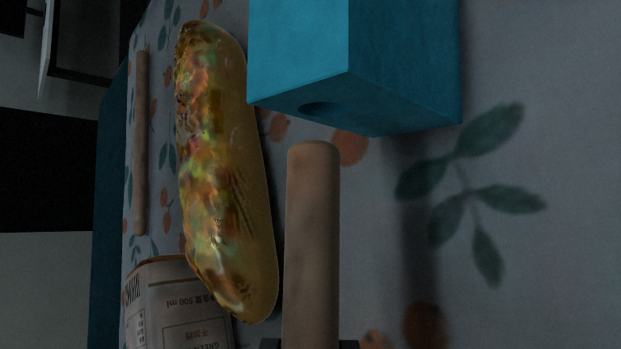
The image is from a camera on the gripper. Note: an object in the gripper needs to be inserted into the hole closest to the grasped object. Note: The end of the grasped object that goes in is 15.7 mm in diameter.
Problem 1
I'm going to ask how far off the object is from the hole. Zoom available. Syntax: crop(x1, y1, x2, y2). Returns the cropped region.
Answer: crop(150, 10, 430, 290)
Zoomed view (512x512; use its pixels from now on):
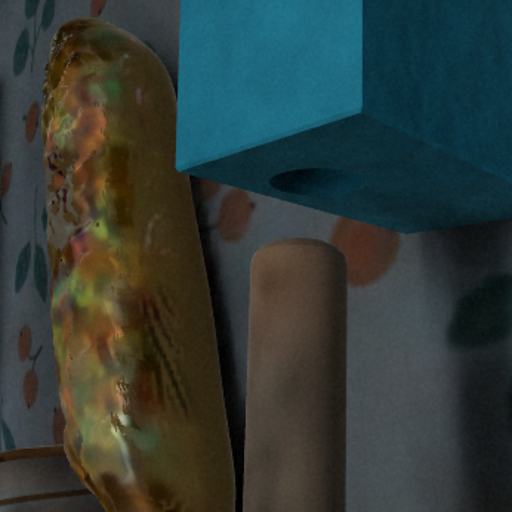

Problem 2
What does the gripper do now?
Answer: Swing the object's tail end 4 deg further from the camera, pivoting on its leading end. Shift the object 3.1 mm to the right and 7.9 mm further from the camera. Then slide it straight in.
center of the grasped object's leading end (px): (299, 240)
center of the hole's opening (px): (318, 183)
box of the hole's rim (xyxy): [269, 168, 367, 195]
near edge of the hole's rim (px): (319, 168)
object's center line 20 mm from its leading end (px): (297, 361)
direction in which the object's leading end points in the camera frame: [0.02, -0.99, 0.17]
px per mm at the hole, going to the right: 5.6
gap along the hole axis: 12.0 mm
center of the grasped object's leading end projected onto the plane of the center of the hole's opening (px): (300, 169)
